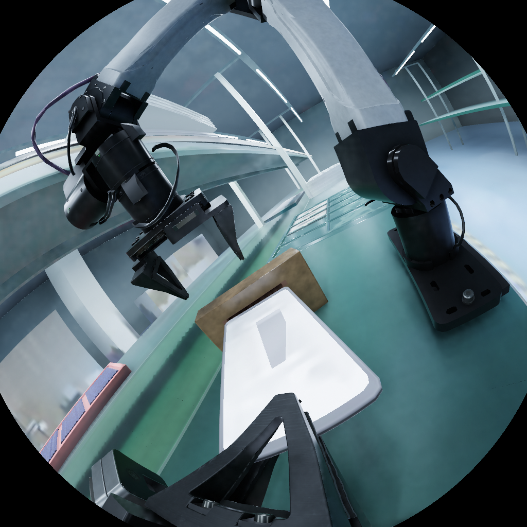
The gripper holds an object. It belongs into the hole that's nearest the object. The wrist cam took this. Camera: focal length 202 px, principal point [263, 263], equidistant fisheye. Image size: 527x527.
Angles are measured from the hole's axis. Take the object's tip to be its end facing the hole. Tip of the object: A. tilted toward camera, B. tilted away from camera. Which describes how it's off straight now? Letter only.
B
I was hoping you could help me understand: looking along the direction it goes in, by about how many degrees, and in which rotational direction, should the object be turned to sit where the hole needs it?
2° counterclockwise
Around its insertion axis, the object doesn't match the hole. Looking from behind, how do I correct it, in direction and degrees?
Counter-clockwise by 2°
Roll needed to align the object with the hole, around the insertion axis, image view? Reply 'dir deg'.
ccw 2
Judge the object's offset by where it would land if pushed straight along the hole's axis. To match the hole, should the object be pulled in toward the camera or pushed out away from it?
Pushed out
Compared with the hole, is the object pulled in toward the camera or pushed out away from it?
Pulled in
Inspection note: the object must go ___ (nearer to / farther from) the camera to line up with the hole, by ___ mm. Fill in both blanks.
Farther from, 8.3 mm
